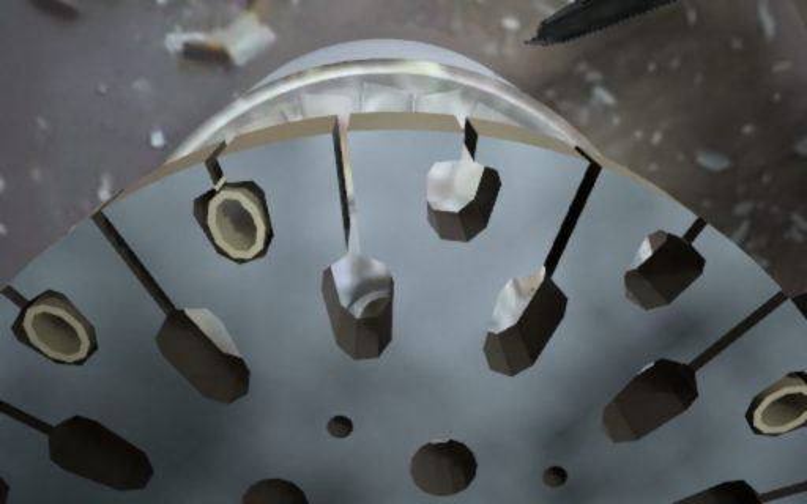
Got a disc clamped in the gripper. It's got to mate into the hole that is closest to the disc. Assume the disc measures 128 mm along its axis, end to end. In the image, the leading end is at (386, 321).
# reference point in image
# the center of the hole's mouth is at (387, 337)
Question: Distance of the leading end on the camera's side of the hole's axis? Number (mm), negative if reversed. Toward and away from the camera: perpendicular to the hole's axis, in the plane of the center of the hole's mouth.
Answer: +5.1

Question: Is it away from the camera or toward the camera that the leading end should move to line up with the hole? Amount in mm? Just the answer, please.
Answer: away, 5.1 mm

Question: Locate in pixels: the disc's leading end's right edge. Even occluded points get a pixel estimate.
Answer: (414, 321)

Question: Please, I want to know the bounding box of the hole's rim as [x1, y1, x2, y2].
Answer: [335, 288, 438, 383]

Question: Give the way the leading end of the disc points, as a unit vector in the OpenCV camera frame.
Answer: [-0.03, -0.33, 0.94]

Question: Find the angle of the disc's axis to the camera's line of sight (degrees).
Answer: 24°

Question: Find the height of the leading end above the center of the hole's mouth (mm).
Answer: 2.6 mm

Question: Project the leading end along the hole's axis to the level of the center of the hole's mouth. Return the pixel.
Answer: (386, 317)
